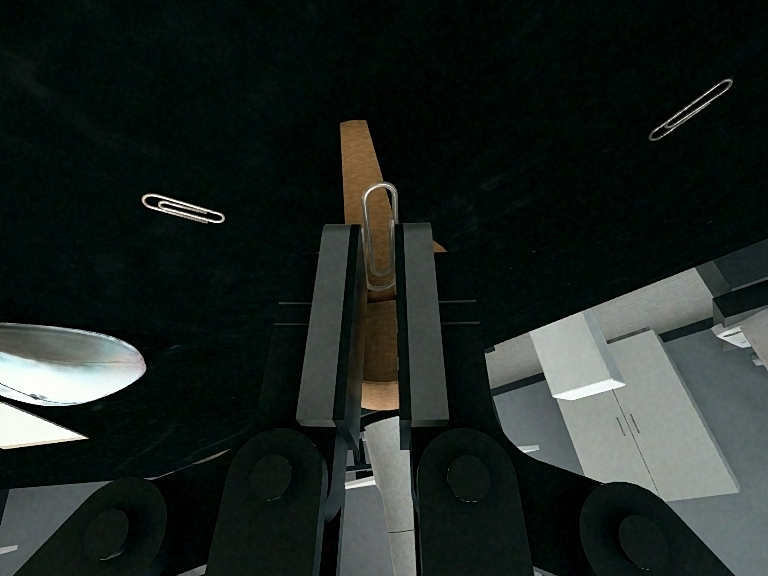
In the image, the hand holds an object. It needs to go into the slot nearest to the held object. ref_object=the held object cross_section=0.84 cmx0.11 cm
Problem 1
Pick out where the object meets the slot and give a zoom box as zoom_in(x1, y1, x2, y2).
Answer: zoom_in(310, 190, 470, 350)
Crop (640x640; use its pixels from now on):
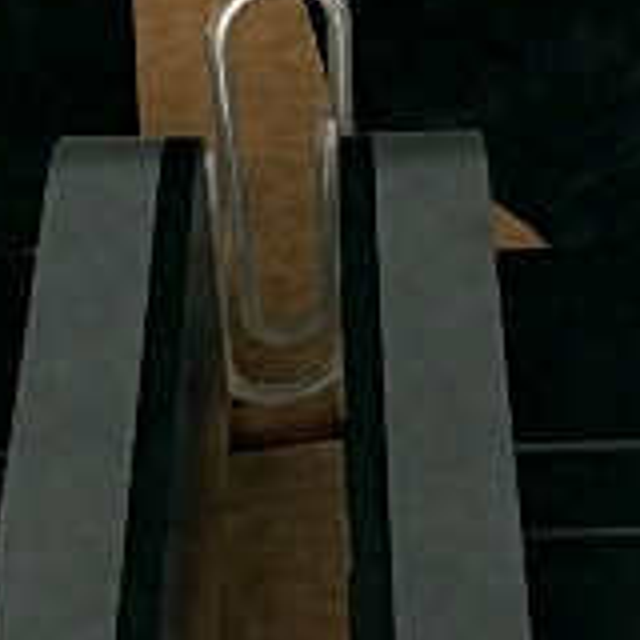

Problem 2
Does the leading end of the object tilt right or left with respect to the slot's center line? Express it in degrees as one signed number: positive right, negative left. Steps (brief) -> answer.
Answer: Leading end at (289, 399)
20 mm back along its center line: (273, 132)
If it were straight, that would be at (285, 197)
The difference has a component of 11.1 px left
At about 21.11 px/mm, that's 11.1 / 21.11 = 0.5 mm
Its tail end leans asin(0.5 / 20) = 1° that way, so its leading end points right
Final answer: 1

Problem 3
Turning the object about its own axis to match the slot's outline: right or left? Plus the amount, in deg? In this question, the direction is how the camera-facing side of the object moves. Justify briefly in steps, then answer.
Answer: Across its leading end, its midline runs from (235, 411) to (342, 386)
Matched to the slot, that would run from (234, 406) to (344, 391)
So it's rolled about 7° right
Final answer: left, 7°

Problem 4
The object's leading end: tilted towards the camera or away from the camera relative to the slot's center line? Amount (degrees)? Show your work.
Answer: If it were straight, the object would be seen about 28° from end-on
It's seen about 40° from end-on
Its tail end leans 40 - 28 = 12° away from the camera, so its leading end points towards the camera
Final answer: towards, 12°

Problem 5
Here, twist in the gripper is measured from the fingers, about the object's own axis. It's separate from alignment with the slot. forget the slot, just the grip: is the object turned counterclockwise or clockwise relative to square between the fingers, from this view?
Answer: counterclockwise

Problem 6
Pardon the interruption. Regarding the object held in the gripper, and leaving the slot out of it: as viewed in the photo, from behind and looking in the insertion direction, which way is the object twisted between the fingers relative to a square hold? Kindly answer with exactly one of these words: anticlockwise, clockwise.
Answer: anticlockwise

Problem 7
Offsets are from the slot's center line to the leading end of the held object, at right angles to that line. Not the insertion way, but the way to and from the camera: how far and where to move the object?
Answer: 2.8 mm farther from the camera

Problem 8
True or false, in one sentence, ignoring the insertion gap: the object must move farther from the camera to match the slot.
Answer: True, it must move farther from the camera.

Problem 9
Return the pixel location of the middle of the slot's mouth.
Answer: (288, 423)

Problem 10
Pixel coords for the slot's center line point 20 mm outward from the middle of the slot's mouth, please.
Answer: (285, 249)

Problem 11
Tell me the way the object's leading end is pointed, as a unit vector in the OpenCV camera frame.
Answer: [0.03, 0.64, 0.76]

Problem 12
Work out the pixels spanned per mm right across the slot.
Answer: 15.7

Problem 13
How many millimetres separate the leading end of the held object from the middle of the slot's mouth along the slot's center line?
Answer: 8.5 mm

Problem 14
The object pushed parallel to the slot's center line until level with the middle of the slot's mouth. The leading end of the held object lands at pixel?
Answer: (290, 462)
